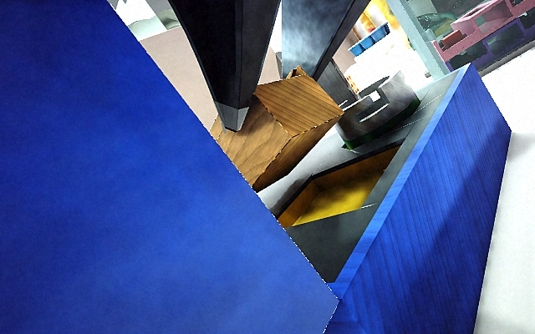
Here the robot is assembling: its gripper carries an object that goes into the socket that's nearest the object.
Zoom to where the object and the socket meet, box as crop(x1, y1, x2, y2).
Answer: crop(230, 40, 500, 310)
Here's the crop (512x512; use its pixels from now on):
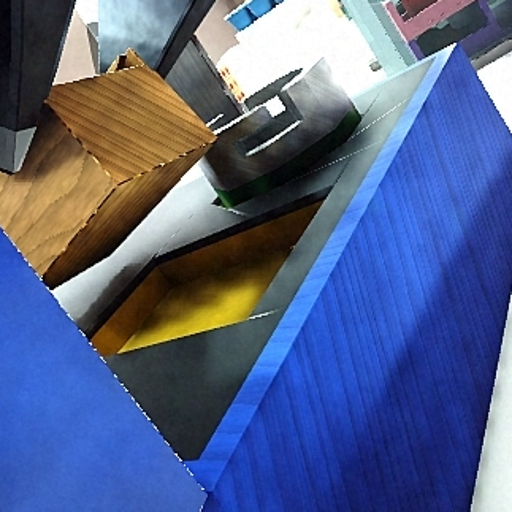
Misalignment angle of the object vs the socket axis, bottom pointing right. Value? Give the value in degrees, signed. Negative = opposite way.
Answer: 6
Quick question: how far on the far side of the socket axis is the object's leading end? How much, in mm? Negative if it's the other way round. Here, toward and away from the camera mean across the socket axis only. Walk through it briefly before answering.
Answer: Bottom at (113, 228), socket at (186, 281)
Gap along the axis ≈ 16.1 mm
Pushed straight in, it lands at (148, 277)
Its miss has a component of 23.8 px away from the camera
Scale that way ≈ 1.08 px/mm
Offset = 23.8 / 1.08 = 22.0 mm
Answer: 22.0
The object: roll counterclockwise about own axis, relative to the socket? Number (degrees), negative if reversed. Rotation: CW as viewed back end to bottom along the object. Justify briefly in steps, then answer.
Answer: Across its bottom, its midline runs from (65, 283) to (174, 159)
Matched to the socket, that would run from (71, 279) to (168, 162)
So it's rolled about 6° counterclockwise
Answer: 6
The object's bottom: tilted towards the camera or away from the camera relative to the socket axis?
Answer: Towards
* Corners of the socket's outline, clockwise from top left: (151, 259), (333, 184), (246, 318), (49, 370)
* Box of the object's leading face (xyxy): [10, 138, 219, 315]
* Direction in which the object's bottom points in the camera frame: [0.63, 0.75, -0.20]
